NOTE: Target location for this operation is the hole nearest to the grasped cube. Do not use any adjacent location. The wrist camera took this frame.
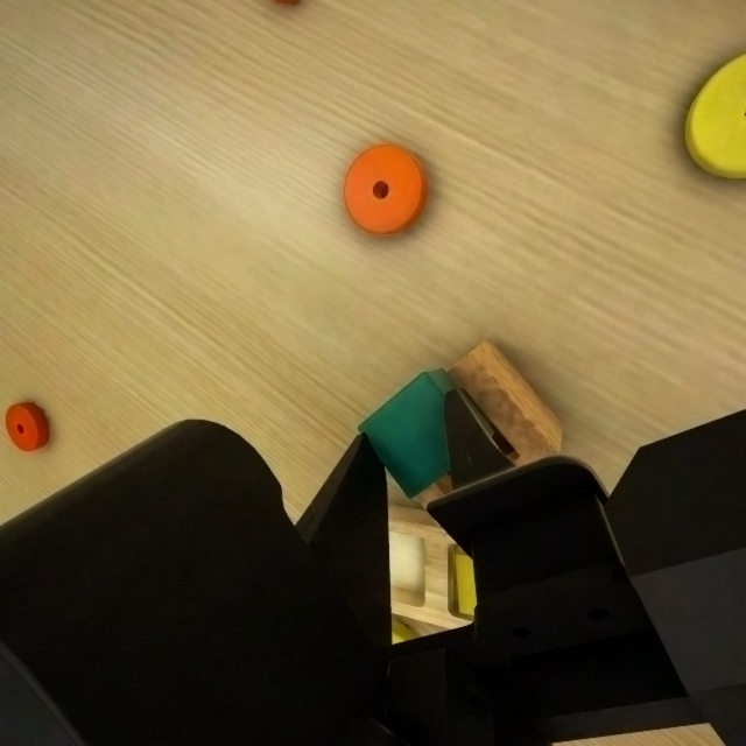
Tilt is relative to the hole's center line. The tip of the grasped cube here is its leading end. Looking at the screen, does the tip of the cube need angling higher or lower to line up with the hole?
Higher
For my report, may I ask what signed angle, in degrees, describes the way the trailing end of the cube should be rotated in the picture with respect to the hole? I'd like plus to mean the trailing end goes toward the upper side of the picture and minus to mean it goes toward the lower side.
-7°
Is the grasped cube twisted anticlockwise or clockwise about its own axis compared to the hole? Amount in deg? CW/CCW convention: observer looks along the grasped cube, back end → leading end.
0 degrees
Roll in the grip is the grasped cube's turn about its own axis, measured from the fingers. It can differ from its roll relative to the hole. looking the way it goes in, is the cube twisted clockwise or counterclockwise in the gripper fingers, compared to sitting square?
counterclockwise
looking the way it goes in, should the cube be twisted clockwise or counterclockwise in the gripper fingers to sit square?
clockwise
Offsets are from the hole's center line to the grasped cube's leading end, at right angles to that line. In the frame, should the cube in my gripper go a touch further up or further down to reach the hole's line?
down
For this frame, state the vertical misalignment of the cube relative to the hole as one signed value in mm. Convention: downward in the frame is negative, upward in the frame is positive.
+9 mm
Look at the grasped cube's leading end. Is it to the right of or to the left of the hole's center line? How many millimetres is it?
8 mm left
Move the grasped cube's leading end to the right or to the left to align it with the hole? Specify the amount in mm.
8 mm right
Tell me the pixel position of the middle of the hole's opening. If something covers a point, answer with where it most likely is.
(456,446)
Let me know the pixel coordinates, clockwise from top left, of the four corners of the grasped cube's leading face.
(380,416), (442,365), (495,432), (428,480)
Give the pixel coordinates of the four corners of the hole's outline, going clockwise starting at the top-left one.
(397,436), (462,386), (520,456), (450,502)
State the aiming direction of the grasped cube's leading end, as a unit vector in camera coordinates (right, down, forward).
[0.39, -0.08, 0.92]
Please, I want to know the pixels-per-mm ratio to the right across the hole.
2.5
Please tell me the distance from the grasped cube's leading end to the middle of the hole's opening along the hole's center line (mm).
3
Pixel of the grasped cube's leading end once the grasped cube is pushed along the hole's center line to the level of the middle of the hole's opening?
(437,421)
